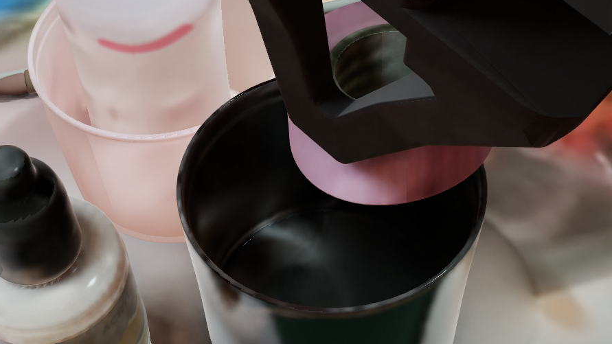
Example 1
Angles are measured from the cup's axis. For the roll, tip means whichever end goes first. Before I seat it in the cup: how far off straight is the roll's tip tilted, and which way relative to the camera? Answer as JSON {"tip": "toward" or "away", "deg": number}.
{"tip": "toward", "deg": 4}
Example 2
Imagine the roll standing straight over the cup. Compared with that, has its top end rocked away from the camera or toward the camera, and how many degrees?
Away from the camera, 4 degrees.
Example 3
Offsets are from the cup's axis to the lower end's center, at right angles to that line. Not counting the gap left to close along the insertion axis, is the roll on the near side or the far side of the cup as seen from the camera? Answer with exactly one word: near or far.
far
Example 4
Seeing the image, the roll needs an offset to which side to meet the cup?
The left
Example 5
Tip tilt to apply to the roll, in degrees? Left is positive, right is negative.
+5°
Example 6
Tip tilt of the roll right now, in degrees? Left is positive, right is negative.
-5°
